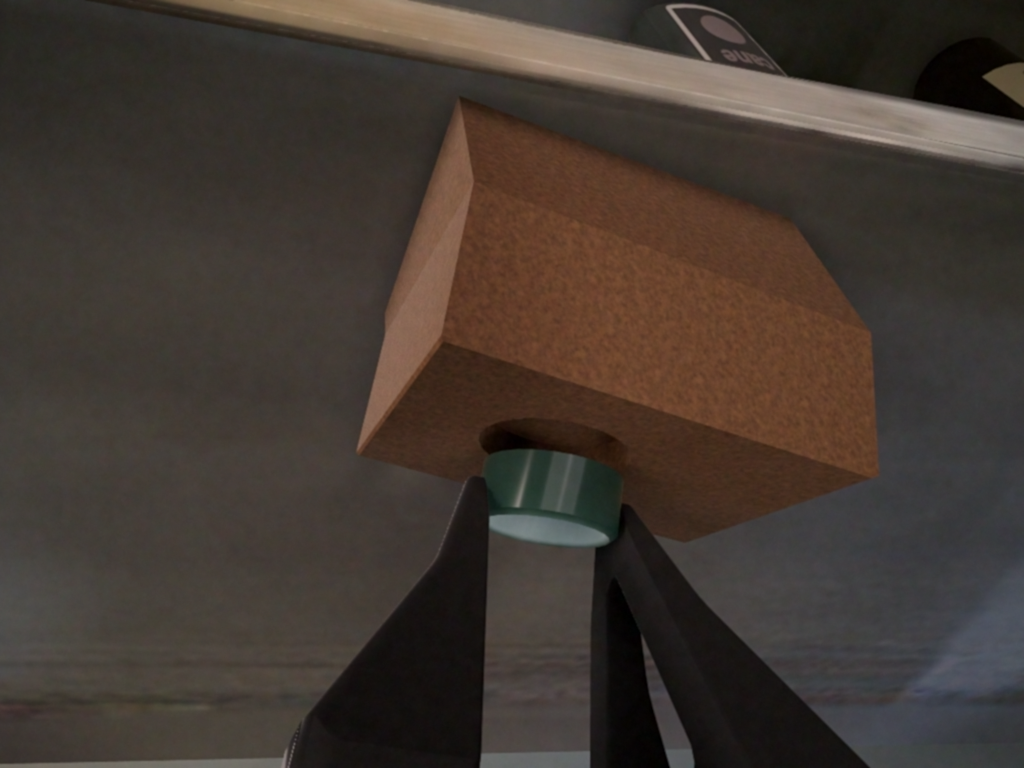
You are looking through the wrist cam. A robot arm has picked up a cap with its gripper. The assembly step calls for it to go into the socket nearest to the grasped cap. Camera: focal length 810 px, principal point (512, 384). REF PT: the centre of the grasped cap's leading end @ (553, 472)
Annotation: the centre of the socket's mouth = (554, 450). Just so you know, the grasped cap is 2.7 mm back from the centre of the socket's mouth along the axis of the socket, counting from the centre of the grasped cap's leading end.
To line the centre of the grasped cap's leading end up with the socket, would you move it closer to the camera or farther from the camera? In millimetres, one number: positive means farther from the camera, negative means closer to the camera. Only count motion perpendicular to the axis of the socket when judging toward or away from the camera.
-5.2

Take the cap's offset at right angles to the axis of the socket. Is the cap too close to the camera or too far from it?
Too far

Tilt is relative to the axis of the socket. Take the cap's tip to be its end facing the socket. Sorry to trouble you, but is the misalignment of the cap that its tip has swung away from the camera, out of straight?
No

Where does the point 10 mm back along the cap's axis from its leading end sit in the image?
(546, 522)

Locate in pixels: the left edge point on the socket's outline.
(478, 440)

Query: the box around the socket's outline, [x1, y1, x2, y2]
[478, 418, 630, 478]

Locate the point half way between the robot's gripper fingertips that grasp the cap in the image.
(542, 510)

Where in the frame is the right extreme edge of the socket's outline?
(630, 460)

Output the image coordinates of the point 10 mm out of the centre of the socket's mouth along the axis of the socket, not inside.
(547, 499)

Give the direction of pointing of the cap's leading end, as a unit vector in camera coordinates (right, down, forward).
[0.15, -0.91, 0.37]

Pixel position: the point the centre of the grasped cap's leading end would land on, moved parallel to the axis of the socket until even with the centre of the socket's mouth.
(554, 460)
